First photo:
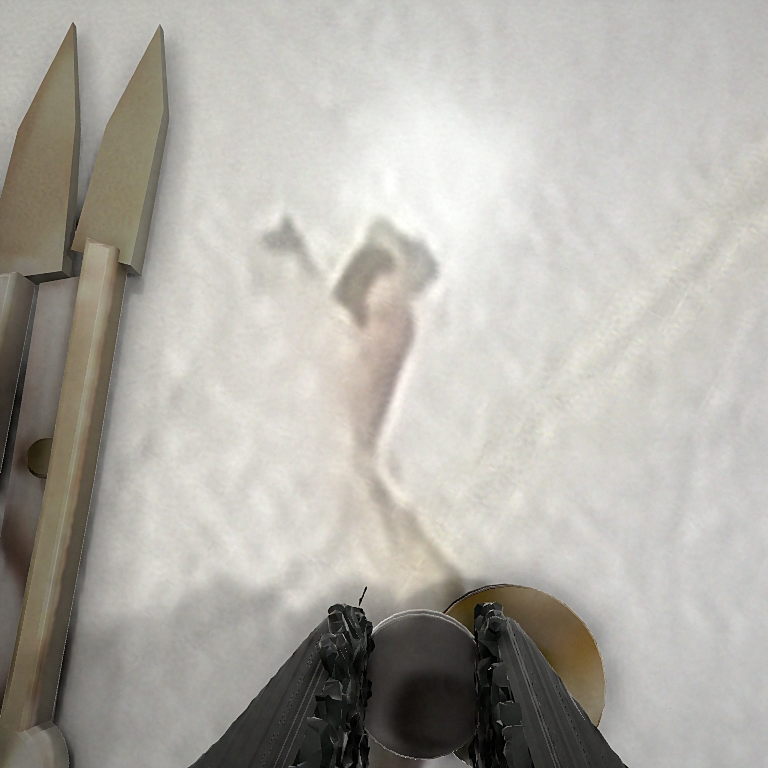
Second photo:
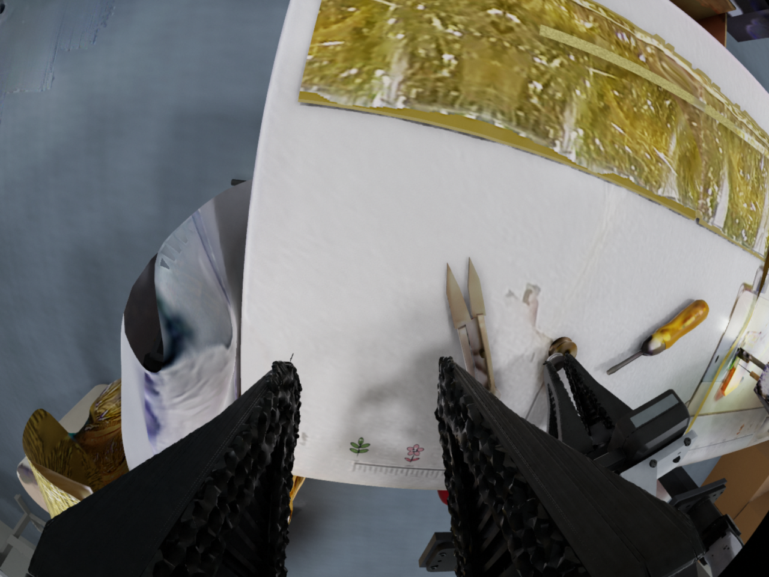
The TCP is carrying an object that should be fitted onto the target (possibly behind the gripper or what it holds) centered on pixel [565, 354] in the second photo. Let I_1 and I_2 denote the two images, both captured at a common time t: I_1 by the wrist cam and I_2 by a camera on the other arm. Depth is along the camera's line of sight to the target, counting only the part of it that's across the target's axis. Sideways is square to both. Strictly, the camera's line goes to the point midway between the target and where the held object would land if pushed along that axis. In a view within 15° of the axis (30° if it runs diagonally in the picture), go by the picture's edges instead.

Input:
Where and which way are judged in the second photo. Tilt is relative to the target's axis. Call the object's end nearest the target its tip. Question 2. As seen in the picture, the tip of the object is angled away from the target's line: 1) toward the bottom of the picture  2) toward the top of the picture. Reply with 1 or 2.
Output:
2

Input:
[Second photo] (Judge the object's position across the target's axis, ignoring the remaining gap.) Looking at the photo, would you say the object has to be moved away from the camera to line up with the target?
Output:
Yes

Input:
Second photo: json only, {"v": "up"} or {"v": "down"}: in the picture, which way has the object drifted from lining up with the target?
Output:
{"v": "down"}

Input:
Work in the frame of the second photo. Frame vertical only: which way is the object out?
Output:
Toward the bottom

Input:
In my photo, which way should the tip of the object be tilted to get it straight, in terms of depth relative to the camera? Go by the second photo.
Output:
Away from the camera
